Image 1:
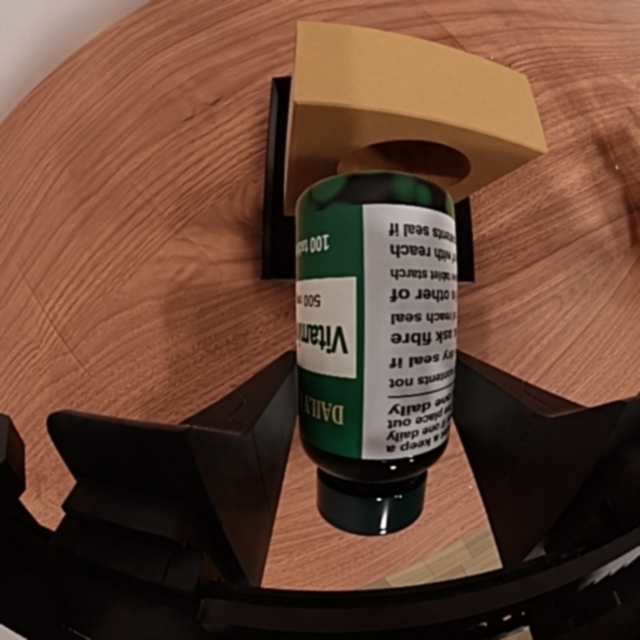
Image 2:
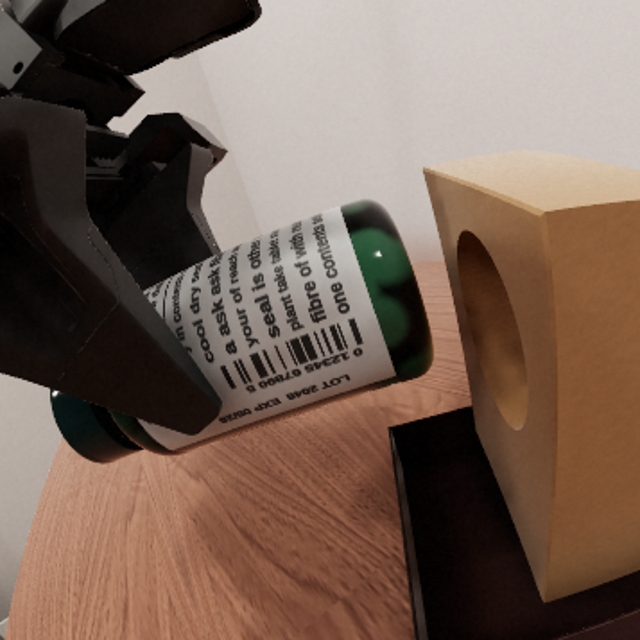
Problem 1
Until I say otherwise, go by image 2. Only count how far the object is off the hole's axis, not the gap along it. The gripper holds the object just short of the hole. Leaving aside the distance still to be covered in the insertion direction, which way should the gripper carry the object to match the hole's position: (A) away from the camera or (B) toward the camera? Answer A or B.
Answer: B
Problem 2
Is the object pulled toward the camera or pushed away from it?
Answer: pushed
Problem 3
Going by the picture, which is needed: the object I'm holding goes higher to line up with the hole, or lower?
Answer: lower
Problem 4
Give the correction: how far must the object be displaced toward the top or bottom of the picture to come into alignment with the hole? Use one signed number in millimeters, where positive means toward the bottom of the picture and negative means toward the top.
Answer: +16.9 mm
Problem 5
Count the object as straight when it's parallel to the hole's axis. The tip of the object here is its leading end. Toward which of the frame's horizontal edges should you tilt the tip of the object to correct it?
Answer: Toward the bottom edge
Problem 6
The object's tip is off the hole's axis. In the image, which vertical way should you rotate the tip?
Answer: Down
